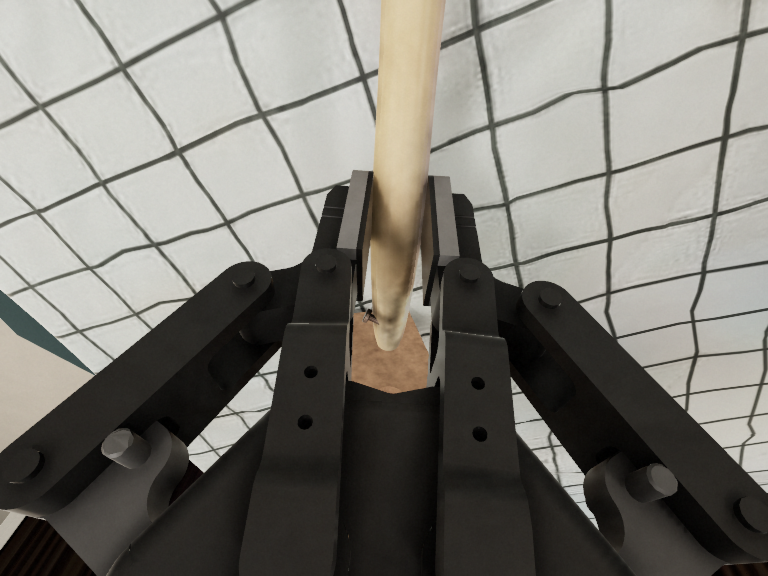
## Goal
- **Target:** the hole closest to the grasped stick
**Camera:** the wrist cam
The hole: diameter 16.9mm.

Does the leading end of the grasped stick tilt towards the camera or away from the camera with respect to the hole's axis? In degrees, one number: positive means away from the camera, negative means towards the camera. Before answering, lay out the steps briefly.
If it were straight, the grasped stick would be seen about 45° from end-on
It's seen about 42° from end-on
Its rear end leans 45 - 42 = 3° towards the camera, so its leading end points away from the camera
So: +3
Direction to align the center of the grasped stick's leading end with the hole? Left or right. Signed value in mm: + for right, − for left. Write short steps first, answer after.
Leading end at (388, 342), hole at (389, 400)
Gap along the axis ≈ 30.3 mm
Pushed straight in, it lands at (383, 385)
Its miss has a component of 6.8 px left
Scale that way ≈ 2.06 px/mm
Offset = 6.8 / 2.06 = 3.3 mm
So: +3.3
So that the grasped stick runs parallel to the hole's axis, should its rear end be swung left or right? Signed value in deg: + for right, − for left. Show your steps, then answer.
Leading end at (388, 342)
50 mm back along its center line: (395, 249)
If it were straight, that would be at (397, 246)
The difference has a component of 1.8 px left
At about 2.74 px/mm, that's 1.8 / 2.74 = 0.7 mm
Its rear end leans asin(0.7 / 50) = 1° that way, so its leading end points right
So: +1
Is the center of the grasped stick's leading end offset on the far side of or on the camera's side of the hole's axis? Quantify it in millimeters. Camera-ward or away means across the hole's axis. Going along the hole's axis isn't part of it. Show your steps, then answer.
Leading end at (388, 342), hole at (389, 400)
Gap along the axis ≈ 30.3 mm
Pushed straight in, it lands at (383, 385)
Its miss has a component of 14.3 px away from the camera
Scale that way ≈ 1.69 px/mm
Offset = 14.3 / 1.69 = 8.5 mm
So: Far side, 8.5 mm
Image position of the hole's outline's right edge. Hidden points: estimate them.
(406, 402)
